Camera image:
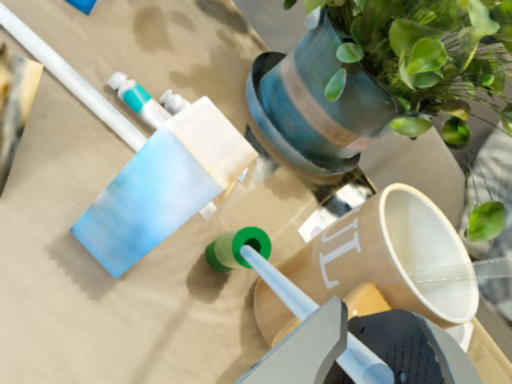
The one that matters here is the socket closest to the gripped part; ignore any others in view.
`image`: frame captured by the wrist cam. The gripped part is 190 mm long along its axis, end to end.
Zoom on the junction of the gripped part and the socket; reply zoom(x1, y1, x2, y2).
zoom(180, 210, 280, 310)
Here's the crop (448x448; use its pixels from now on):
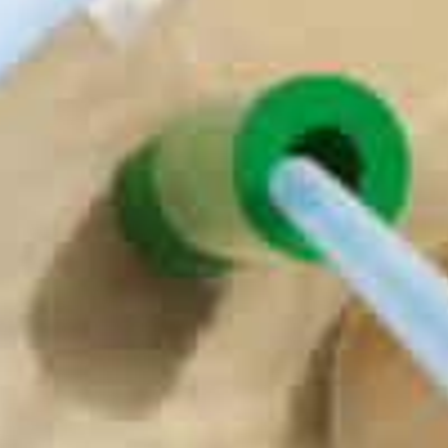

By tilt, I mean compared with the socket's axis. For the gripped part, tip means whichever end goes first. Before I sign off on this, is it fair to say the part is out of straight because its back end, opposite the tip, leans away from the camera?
No

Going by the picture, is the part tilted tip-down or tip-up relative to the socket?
tip-up

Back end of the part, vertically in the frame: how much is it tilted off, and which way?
9°, down

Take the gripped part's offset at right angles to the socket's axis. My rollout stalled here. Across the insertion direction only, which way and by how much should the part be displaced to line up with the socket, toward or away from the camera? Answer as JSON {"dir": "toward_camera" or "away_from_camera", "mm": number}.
{"dir": "away_from_camera", "mm": 5.7}

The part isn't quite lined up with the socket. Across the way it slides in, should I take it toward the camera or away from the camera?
away
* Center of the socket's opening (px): (323, 167)
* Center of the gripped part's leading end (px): (296, 185)
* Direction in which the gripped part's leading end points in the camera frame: [-0.17, -0.02, 0.98]
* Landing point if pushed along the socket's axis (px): (285, 185)
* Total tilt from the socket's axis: 13 deg
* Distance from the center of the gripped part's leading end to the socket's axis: 6.1 mm
